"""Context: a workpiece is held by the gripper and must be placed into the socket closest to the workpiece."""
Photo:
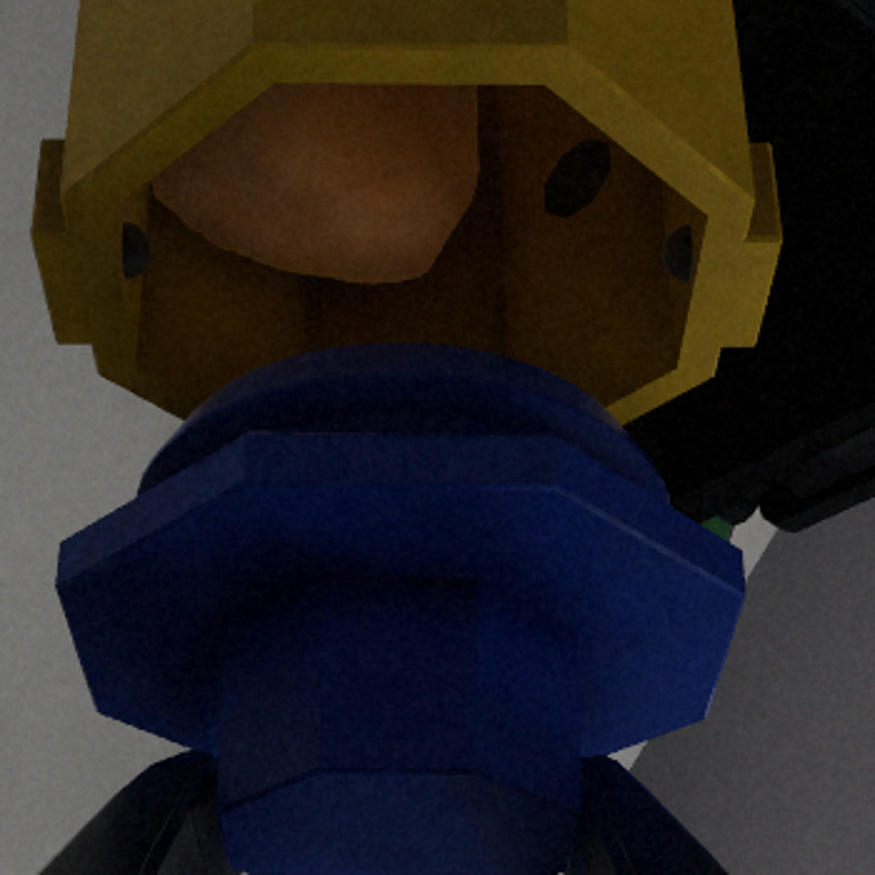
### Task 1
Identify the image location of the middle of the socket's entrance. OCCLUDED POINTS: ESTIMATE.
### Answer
(406, 294)

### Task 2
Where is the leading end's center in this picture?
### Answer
(404, 479)

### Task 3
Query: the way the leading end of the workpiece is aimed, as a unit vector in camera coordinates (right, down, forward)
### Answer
[0.00, -0.89, 0.45]

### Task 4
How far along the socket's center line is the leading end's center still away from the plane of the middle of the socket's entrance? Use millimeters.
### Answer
7 mm

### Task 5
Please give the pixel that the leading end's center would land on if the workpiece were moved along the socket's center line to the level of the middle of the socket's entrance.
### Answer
(403, 404)

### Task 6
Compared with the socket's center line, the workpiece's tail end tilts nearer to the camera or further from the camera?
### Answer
Further

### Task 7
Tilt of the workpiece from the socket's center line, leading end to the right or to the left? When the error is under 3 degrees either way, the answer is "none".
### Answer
none

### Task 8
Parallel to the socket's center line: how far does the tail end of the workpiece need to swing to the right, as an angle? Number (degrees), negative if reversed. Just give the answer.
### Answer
1

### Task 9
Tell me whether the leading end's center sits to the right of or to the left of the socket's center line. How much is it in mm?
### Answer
0 mm

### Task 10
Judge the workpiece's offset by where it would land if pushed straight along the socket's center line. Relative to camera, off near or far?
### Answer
Far

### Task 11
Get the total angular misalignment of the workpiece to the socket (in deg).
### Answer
2 degrees
